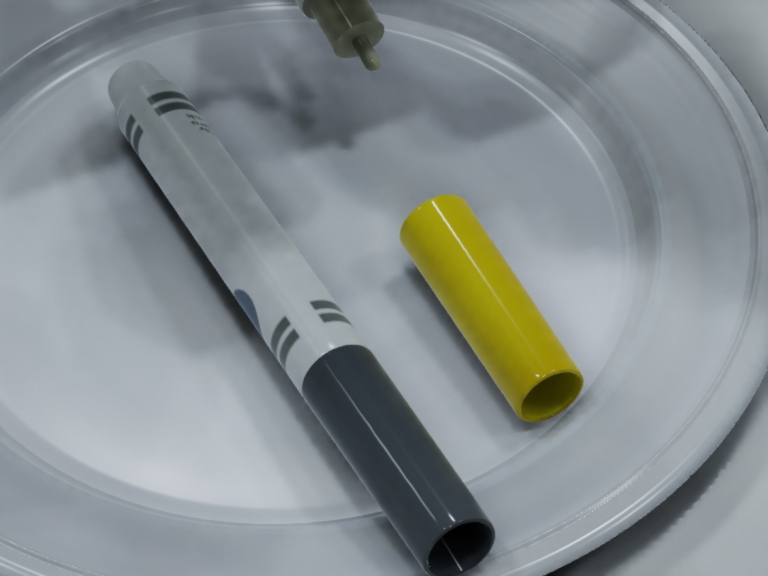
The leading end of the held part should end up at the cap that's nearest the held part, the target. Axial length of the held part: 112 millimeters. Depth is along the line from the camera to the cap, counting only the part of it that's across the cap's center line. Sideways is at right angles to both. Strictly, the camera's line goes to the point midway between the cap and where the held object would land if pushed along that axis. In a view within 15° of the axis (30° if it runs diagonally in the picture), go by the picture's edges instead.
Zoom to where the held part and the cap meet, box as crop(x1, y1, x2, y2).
crop(290, 0, 670, 380)
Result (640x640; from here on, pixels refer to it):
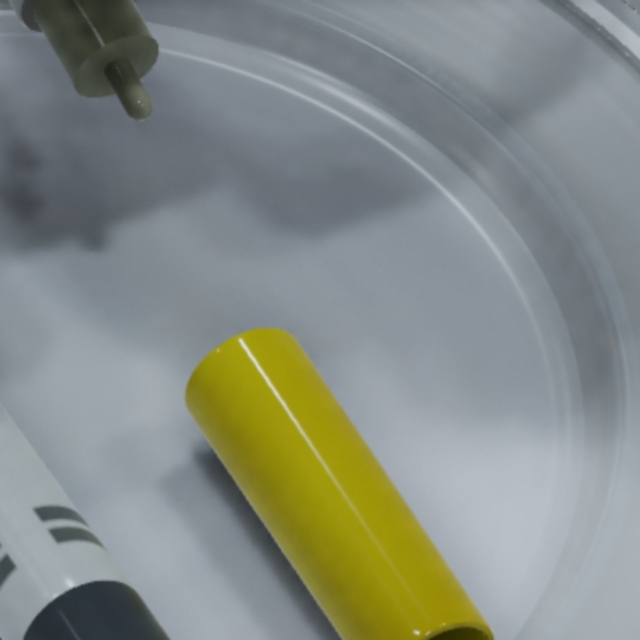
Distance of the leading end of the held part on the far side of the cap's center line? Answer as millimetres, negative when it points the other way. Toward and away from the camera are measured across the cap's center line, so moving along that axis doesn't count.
-3
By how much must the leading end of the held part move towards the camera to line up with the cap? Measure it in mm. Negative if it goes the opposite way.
-3
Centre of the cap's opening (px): (242, 375)
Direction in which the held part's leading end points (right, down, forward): [0.43, 0.79, -0.45]
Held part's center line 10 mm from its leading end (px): (108, 52)
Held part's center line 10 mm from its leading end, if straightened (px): (106, 61)
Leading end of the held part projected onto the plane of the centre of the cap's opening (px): (288, 325)
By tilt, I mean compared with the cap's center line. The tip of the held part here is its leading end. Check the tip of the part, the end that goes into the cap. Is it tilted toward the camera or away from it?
Away from it
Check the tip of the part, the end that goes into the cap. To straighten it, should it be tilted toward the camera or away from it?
Toward the camera
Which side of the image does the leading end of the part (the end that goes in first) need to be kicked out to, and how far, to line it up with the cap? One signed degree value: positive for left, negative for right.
-4°
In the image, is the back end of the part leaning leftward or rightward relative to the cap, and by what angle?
Rightward, 4°
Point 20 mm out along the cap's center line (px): (161, 255)
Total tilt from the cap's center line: 9°
